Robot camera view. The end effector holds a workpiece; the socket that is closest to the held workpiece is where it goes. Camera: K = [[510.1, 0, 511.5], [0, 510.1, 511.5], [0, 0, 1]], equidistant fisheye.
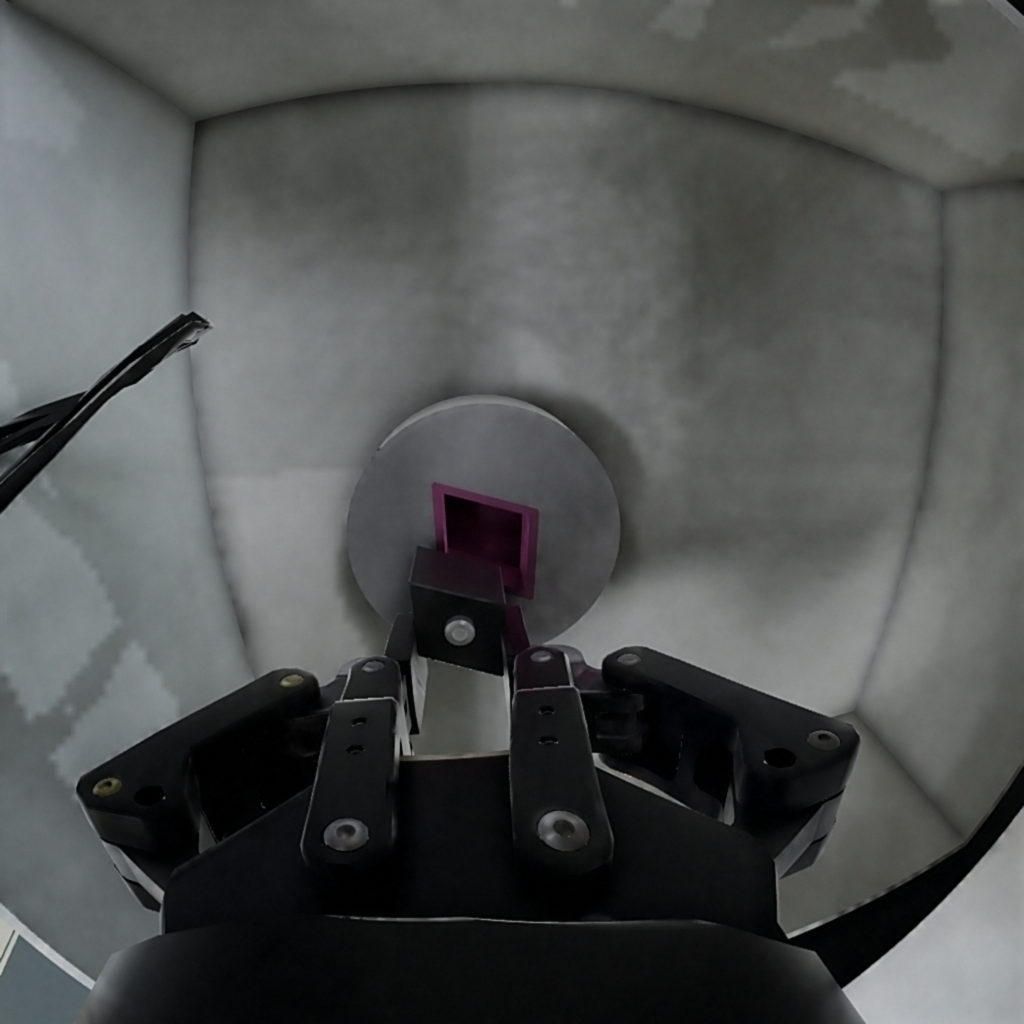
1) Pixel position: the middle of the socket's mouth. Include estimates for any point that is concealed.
x=485, y=544
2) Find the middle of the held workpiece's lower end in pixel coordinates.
x=458, y=590
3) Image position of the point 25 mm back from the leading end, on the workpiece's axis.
x=458, y=633
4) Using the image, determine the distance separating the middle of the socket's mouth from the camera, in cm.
15.9 cm
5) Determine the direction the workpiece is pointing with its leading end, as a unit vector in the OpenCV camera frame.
[-0.09, -0.32, 0.94]
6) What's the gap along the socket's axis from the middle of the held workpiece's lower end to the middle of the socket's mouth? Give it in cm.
0.42 cm
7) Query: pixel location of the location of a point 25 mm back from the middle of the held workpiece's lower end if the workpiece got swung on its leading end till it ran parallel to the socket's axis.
x=458, y=634
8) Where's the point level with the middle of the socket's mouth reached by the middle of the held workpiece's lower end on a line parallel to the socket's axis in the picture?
x=458, y=584
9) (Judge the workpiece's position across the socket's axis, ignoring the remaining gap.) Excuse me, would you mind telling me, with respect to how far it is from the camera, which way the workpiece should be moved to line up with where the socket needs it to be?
Nearer the camera
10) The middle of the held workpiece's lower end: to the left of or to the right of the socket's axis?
left
